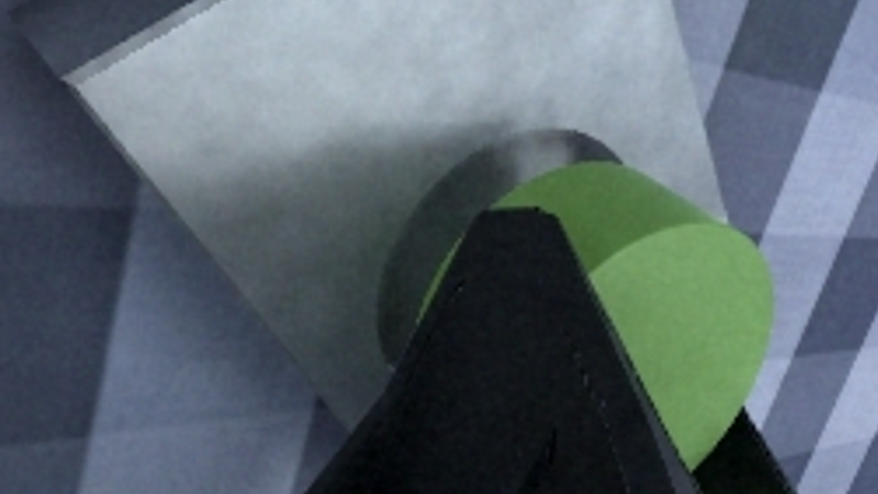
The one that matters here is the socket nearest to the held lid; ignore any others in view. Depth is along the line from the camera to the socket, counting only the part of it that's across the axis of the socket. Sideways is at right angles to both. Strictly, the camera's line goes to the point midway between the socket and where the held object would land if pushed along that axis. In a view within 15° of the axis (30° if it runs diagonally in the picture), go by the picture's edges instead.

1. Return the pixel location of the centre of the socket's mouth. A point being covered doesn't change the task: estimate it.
(521, 277)

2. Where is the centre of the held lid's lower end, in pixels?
(558, 312)

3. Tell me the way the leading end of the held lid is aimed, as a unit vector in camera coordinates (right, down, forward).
[-0.62, -0.44, 0.65]

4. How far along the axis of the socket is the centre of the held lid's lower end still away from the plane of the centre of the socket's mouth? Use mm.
18.4 mm

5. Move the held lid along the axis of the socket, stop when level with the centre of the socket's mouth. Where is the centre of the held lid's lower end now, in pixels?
(493, 261)

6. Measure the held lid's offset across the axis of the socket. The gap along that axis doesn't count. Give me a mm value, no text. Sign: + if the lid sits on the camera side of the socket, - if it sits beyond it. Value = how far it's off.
7.4

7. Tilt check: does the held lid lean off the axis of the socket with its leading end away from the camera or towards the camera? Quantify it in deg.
0°

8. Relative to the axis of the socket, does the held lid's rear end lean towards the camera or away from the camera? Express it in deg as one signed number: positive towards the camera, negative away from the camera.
0

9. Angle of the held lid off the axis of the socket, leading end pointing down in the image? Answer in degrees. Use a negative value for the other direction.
-1

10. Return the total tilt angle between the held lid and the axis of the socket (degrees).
1
